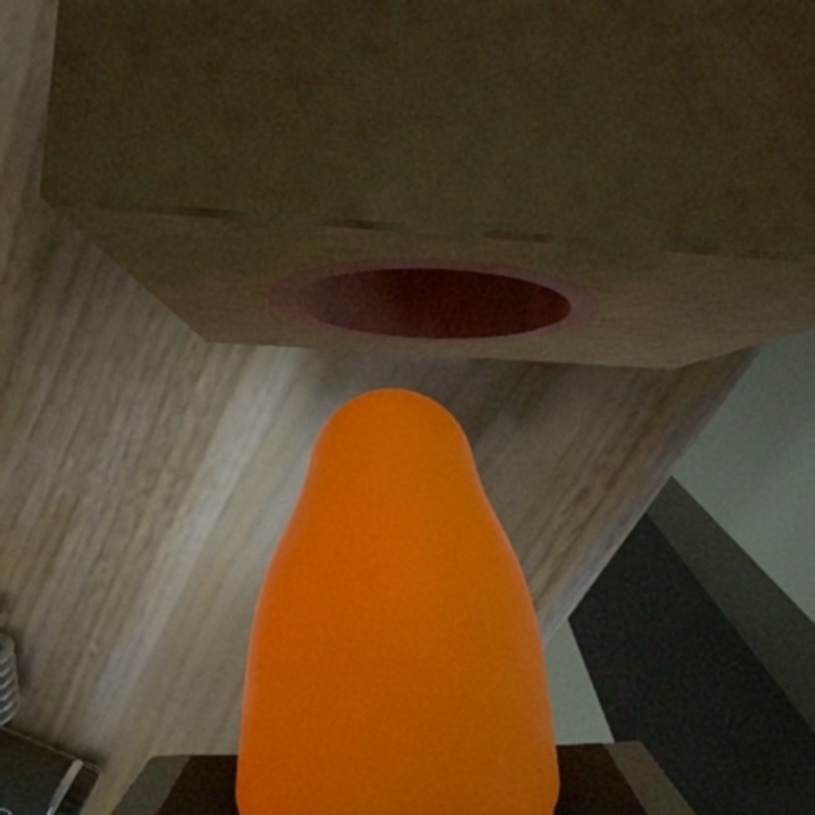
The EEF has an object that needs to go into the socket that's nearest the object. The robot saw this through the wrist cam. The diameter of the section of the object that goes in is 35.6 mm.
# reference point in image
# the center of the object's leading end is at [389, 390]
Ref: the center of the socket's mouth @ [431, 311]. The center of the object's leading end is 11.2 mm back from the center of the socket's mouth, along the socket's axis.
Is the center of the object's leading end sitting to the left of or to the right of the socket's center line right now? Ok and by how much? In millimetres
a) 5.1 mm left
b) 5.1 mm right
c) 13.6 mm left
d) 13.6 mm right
a
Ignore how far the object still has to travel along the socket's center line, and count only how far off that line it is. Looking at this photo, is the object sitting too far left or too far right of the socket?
It's sitting too far left.
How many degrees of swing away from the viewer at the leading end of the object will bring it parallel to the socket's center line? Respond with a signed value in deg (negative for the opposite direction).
-4
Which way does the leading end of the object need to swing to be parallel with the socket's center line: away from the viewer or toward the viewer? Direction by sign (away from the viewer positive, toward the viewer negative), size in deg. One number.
-4
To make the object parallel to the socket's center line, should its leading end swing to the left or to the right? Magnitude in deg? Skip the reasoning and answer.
4 degrees right
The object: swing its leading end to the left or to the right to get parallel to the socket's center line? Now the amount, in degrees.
4 degrees right
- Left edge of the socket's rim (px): [295, 305]
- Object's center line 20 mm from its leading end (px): [393, 545]
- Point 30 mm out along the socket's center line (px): [422, 535]
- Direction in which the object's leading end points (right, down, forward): [-0.03, -0.99, 0.16]
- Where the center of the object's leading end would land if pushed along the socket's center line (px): [393, 306]
